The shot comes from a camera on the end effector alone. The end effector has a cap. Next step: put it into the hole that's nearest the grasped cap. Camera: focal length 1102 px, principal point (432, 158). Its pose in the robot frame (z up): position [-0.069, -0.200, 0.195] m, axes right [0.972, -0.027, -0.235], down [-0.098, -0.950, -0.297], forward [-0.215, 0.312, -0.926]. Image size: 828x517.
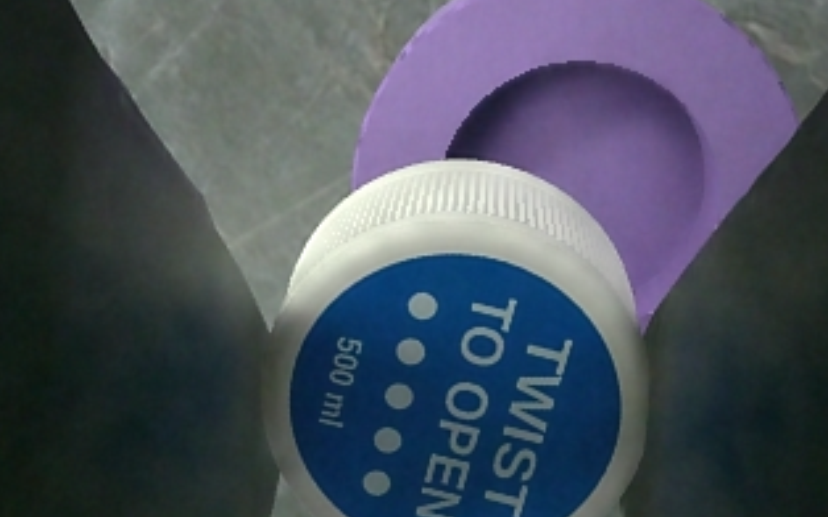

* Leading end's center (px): (459, 326)
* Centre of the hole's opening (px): (578, 200)
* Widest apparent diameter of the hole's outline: 282 px
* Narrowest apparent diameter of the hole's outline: 269 px
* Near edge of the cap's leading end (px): (439, 159)
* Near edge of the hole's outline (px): (565, 61)
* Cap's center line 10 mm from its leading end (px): (456, 377)
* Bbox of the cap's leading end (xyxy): [287, 160, 633, 480]
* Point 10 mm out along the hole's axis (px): (585, 224)
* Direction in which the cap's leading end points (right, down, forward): [0.05, -0.25, 0.97]
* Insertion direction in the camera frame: [0.05, -0.22, 0.97]
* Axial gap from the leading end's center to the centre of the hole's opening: 34.5 mm
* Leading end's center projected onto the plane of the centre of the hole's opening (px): (468, 219)
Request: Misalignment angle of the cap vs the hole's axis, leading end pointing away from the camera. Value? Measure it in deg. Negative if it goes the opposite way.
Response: -2
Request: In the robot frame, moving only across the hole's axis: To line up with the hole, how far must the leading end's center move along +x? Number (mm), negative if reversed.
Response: 13.1
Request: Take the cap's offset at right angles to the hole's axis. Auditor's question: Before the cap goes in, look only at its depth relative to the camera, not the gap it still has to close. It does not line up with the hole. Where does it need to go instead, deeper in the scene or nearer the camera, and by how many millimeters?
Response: Nearer the camera, 1.0 mm
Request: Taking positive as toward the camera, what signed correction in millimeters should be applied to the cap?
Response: +1.0 mm
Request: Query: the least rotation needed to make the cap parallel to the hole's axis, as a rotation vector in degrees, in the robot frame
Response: [-2, 0, 0]
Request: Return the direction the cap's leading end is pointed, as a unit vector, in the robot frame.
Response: [-0.14, 0.54, -0.83]
